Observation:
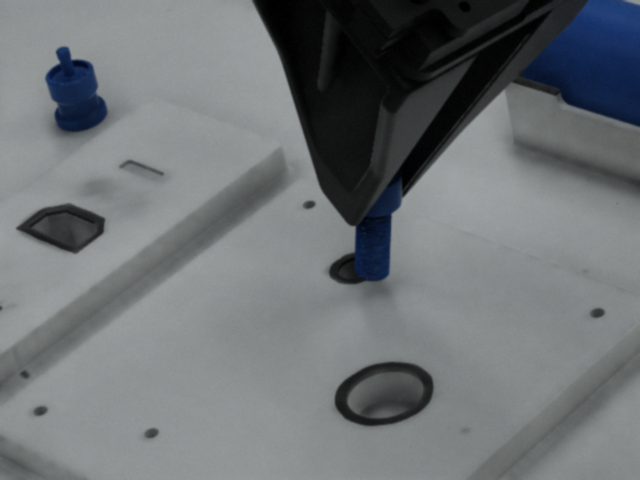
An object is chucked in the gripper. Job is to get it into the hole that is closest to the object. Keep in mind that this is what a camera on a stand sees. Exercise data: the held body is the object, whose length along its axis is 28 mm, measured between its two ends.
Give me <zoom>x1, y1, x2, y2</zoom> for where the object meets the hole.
<zoom>290, 160, 460, 330</zoom>
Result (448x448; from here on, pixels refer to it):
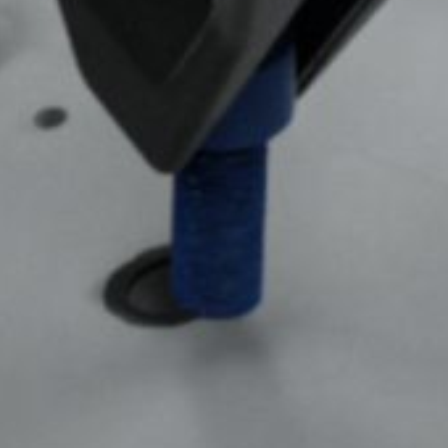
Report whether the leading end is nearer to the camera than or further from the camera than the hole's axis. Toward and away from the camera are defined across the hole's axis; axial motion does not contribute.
Nearer
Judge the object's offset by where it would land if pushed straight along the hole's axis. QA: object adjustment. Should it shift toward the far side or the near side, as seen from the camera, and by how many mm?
Far side, 10 mm
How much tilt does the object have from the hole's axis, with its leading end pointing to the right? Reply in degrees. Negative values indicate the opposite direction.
-9
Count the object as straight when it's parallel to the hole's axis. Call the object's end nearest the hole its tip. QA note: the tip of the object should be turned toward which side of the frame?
Right
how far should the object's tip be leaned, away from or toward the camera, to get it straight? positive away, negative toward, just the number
-4°
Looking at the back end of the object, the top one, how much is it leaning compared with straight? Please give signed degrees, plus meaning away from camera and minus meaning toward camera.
-4°
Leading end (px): (216, 292)
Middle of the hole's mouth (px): (174, 283)
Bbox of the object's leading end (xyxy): [170, 263, 262, 321]
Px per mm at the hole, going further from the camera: 6.4
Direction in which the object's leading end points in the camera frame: [0.03, 0.79, 0.62]
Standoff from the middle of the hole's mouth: 5 mm
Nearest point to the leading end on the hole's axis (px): (165, 241)
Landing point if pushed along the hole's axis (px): (226, 335)
